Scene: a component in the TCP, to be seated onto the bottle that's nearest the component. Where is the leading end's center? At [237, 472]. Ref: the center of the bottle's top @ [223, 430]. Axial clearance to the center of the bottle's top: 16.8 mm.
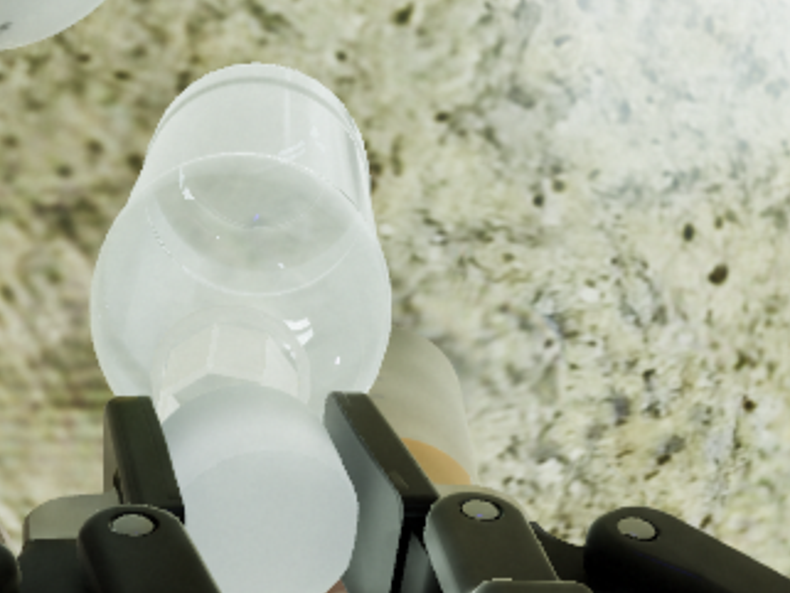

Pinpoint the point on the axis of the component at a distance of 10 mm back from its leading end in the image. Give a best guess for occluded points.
[250, 508]

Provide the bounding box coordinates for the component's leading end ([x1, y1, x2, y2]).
[140, 383, 332, 553]

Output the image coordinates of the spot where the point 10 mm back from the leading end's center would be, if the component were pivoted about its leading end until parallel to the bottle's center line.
[232, 509]

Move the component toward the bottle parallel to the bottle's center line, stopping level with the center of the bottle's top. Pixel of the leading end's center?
[243, 417]

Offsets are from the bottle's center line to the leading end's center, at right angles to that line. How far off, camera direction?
2.8 mm too close to the camera.

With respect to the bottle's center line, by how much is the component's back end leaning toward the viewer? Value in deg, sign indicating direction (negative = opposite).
+2

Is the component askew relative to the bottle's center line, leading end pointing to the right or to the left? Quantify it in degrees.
14 degrees left

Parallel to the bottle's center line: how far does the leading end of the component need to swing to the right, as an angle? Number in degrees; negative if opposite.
+14
